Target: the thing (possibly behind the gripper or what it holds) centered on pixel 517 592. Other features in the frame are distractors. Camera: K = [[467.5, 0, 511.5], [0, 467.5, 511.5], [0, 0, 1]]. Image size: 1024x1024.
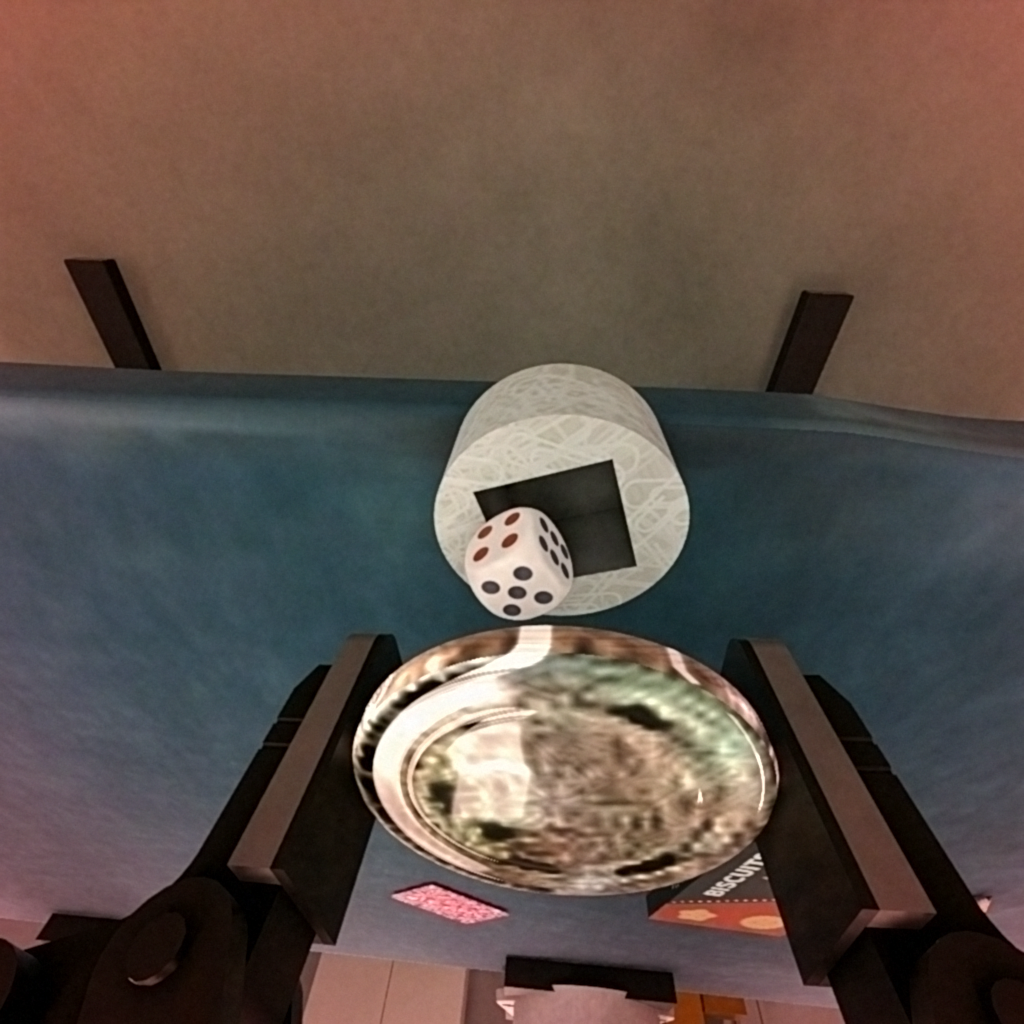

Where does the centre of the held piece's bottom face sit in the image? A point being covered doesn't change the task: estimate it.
[556, 774]

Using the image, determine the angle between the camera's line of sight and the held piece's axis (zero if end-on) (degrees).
59°

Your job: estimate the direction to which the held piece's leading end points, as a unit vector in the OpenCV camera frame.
[0.08, -0.50, 0.86]

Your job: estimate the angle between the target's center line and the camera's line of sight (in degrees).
46°

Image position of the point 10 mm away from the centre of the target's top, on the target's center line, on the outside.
[513, 632]

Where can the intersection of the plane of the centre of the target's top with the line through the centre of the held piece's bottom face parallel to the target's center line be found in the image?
[555, 609]

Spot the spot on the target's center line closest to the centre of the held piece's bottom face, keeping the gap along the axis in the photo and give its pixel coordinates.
[503, 756]

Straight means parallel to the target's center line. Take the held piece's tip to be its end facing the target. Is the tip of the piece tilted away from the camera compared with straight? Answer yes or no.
yes

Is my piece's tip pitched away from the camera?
Yes.

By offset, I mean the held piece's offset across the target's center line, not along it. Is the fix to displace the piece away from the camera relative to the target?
No

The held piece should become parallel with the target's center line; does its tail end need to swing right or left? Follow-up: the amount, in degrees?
right, 1°

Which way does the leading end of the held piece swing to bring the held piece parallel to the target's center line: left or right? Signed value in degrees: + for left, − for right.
1

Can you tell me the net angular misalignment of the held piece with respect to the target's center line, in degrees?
6°
